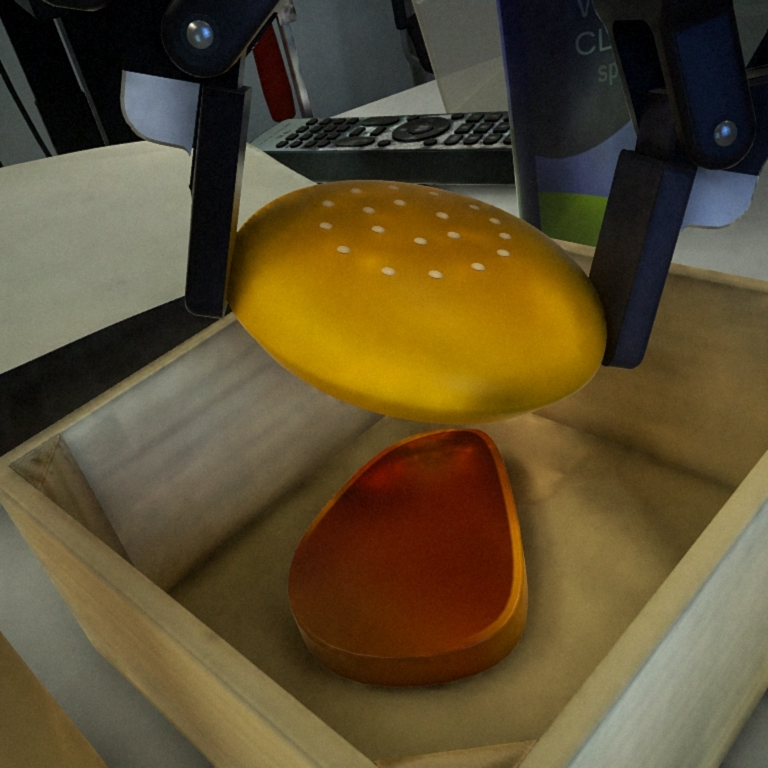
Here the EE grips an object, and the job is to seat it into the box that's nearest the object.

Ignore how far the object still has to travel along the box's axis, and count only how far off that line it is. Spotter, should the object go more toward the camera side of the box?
Yes
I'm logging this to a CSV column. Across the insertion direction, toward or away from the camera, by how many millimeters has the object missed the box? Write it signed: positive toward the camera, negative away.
-6.6
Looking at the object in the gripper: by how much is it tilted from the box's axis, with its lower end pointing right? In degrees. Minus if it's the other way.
-21.2
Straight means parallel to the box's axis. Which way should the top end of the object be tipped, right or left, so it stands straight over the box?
It should be tipped left.
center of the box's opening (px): (418, 393)
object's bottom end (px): (407, 317)
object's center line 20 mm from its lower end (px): (428, 223)
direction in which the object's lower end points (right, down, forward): [-0.17, 0.80, 0.57]
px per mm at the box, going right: 5.0
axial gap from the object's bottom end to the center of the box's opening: 13.7 mm
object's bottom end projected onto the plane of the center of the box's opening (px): (419, 373)
